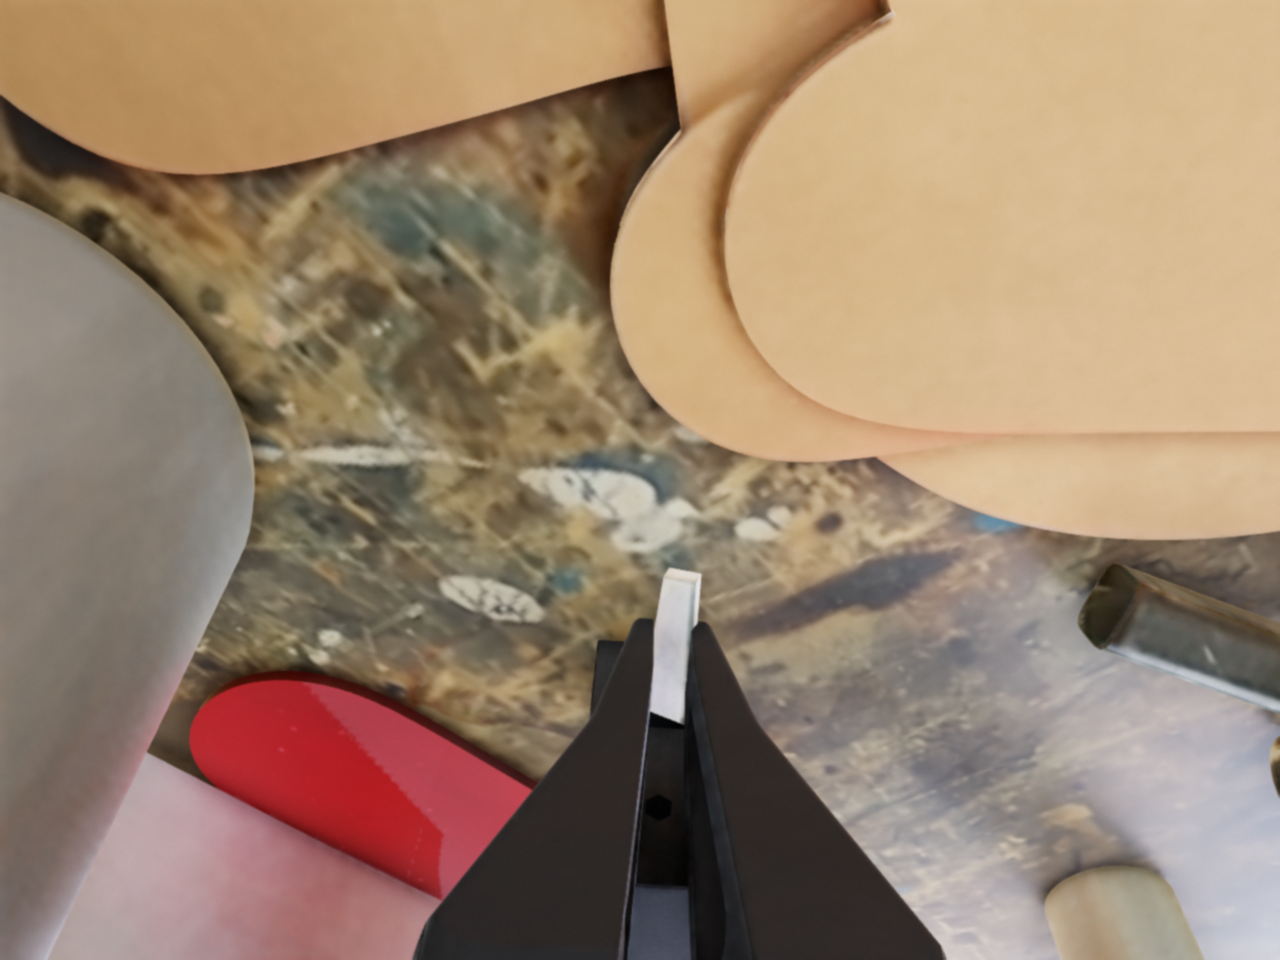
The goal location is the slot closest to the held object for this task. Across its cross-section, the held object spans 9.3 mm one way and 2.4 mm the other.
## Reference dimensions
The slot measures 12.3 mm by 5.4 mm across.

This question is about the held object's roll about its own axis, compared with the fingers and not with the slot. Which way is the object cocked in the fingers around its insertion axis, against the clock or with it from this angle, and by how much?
With the clock, 23°
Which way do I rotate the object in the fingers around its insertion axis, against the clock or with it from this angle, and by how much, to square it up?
Against the clock, 23°
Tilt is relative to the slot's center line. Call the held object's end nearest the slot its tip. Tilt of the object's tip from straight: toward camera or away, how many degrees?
Away, 2°
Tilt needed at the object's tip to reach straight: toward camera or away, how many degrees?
Toward, 2°
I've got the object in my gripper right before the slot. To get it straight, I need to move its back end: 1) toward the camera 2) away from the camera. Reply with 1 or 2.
2
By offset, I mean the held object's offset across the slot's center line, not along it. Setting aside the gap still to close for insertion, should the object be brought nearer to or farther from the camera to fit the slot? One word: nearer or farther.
farther
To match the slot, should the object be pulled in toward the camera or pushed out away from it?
Pushed out
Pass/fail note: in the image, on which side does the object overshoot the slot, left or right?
Right
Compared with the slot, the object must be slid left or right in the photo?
Left
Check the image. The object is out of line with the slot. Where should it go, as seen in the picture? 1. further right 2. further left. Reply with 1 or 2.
2
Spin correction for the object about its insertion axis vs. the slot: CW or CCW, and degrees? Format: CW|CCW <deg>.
CCW 23
